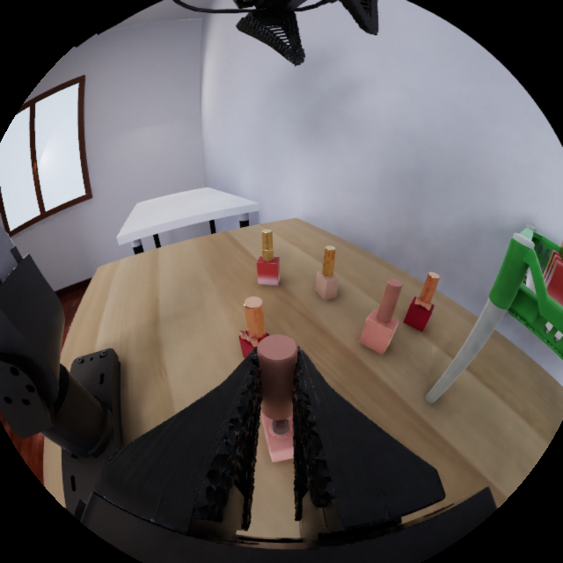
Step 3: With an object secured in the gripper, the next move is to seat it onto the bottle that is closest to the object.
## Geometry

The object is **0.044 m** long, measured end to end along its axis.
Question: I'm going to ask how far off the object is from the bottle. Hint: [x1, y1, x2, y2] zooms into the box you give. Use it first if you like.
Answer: [220, 360, 320, 460]
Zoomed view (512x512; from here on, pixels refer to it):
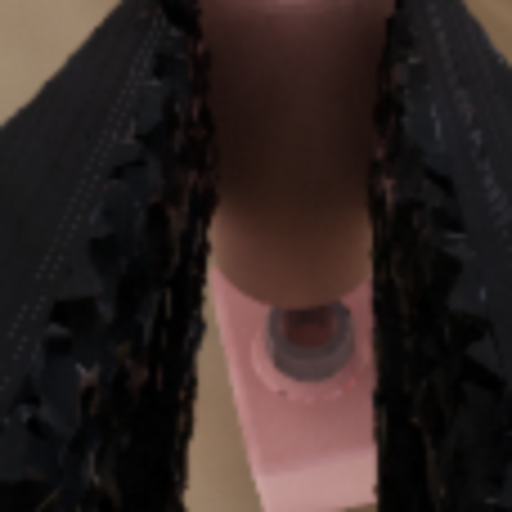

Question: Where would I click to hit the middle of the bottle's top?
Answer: (308, 323)

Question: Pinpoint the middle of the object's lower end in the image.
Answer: (296, 236)

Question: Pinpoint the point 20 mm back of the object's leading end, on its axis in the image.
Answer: (295, 124)

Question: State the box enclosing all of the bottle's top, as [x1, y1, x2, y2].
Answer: [266, 287, 350, 360]

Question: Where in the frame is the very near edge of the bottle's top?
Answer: (311, 361)

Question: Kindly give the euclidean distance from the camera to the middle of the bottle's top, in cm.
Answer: 14.3 cm

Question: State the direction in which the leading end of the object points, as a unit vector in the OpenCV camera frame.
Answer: [-0.01, 0.90, 0.44]

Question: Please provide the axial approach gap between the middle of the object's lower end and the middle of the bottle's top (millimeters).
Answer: 28

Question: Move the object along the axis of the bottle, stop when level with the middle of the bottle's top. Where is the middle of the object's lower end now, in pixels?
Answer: (302, 325)

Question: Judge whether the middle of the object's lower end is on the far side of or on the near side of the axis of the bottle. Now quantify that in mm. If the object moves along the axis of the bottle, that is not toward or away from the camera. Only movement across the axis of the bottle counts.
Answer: 0 mm

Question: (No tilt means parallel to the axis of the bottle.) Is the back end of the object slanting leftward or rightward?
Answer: It slants rightward.

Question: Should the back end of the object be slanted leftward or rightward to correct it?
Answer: It should be slanted leftward.

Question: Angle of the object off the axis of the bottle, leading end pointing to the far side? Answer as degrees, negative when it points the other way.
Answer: -6
